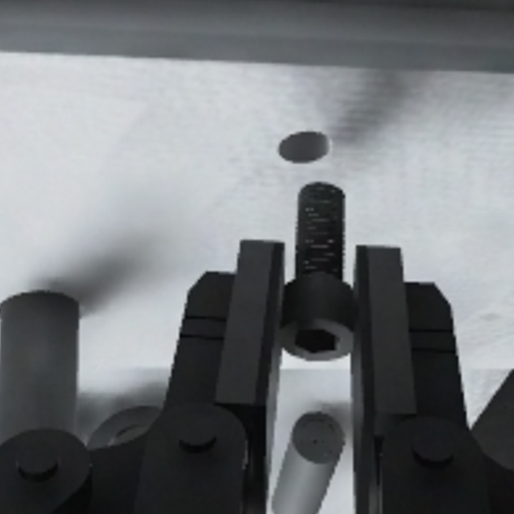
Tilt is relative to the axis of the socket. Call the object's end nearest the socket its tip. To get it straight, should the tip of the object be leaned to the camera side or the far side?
Lean it 5.3° to the camera side.
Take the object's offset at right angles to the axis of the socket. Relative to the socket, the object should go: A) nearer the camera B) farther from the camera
A
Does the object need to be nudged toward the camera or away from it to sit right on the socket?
Toward it
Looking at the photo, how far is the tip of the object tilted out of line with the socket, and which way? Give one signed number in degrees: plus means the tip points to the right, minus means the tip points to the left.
7.8°
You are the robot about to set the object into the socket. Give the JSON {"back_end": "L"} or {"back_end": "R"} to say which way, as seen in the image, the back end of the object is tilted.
{"back_end": "L"}
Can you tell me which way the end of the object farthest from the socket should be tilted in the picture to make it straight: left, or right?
Right
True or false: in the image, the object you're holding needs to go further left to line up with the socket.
True
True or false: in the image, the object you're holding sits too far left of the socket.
False
